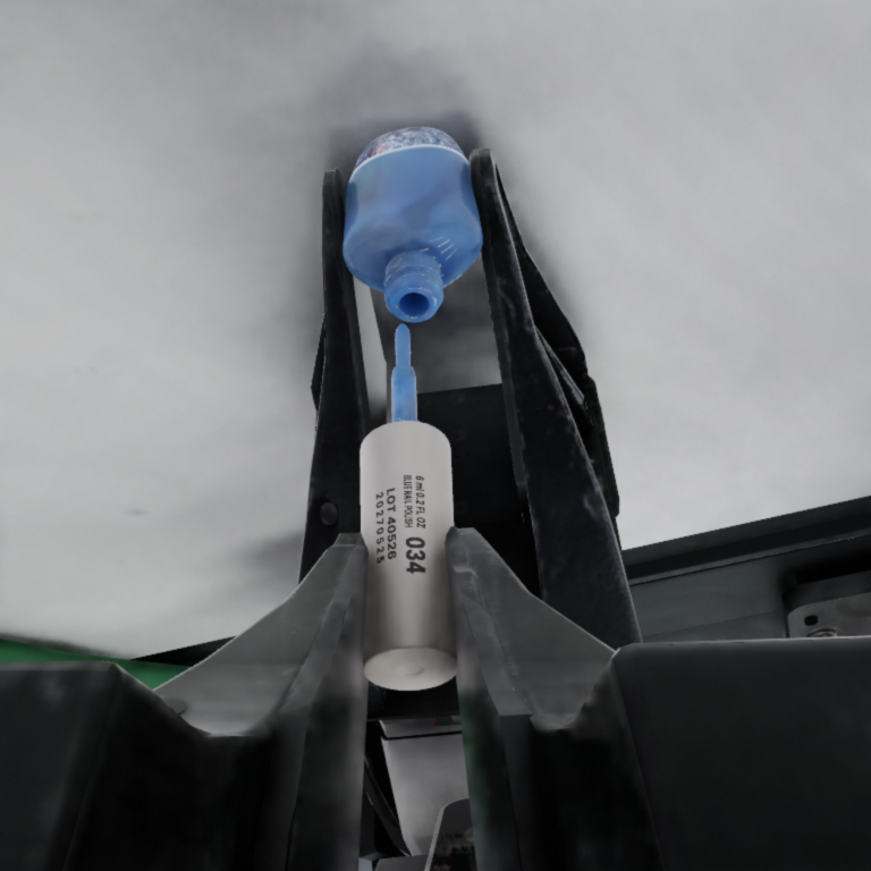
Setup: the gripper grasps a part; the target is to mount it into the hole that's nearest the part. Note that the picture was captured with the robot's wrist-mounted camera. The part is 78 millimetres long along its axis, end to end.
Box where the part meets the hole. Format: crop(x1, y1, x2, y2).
crop(320, 270, 510, 460)
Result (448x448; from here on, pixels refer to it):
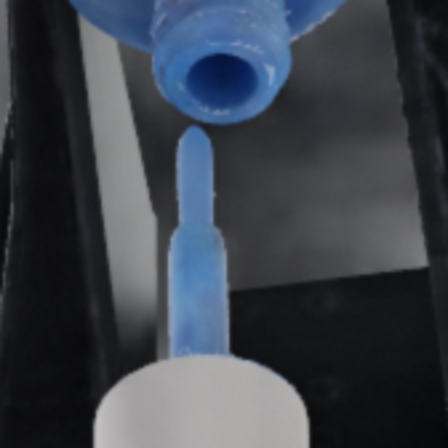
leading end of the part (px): x=194, y=132
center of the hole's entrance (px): x=221, y=81
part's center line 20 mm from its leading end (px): x=198, y=293
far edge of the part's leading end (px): x=194, y=143
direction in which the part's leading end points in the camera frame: [-0.04, -0.75, 0.66]
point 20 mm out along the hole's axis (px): x=228, y=242
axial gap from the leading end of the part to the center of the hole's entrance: 4.4 mm
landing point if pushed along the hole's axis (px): x=193, y=98
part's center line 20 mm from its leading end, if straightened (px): x=199, y=297
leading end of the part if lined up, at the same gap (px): x=223, y=115
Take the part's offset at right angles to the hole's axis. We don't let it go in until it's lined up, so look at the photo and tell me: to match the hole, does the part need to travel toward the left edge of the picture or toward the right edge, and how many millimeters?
Toward the right edge, 2.6 mm
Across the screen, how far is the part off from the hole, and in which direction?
2.6 mm to the left
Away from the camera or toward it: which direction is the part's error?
Away from the camera.
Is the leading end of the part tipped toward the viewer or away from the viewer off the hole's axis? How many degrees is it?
2° away
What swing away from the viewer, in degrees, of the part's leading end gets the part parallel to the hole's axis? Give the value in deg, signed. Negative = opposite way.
-2
